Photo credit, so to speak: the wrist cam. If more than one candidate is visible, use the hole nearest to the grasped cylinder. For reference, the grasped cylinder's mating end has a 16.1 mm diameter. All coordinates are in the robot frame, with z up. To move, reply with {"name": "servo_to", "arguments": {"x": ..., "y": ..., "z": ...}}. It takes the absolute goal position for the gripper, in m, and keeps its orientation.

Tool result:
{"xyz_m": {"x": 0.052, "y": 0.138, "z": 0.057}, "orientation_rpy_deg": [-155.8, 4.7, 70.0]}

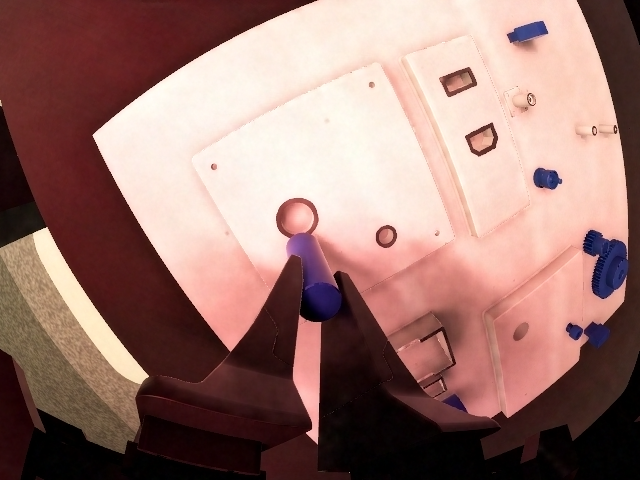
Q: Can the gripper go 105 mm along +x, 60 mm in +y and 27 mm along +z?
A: {"name": "servo_to", "arguments": {"x": 0.157, "y": 0.198, "z": 0.084}}
